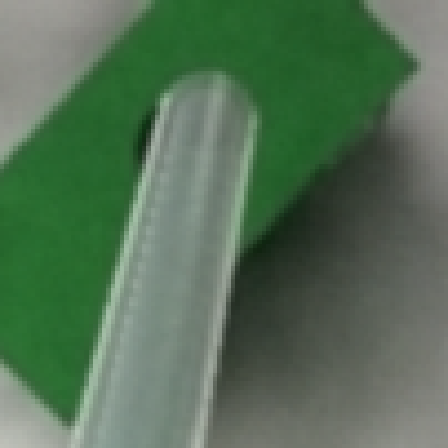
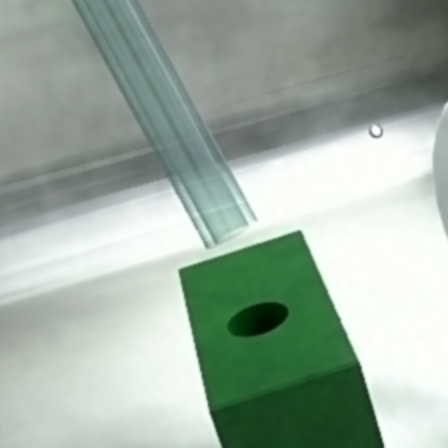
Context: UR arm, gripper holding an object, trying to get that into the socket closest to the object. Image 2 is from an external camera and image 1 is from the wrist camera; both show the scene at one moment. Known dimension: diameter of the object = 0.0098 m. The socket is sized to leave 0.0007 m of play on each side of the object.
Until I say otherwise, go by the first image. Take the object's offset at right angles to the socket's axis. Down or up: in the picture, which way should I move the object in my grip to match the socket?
down

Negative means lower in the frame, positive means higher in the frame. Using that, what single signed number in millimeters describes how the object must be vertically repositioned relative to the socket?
-2.9 mm

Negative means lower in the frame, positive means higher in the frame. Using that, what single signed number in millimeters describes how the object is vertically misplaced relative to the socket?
+2.9 mm

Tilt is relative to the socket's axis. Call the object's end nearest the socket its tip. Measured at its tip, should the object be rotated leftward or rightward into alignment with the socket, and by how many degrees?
Leftward, 3.7°

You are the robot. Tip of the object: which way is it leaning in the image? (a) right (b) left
a

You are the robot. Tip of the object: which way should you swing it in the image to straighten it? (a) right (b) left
b

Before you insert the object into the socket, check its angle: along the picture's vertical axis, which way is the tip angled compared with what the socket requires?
Up

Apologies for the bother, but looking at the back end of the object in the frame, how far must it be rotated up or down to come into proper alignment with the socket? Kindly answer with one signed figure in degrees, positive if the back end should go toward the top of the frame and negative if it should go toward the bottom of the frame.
+19.1°

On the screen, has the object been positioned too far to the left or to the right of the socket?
It has been positioned too far to the right.

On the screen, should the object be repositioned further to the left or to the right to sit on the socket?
It should be repositioned further to the left.

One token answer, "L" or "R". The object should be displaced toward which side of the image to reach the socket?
L
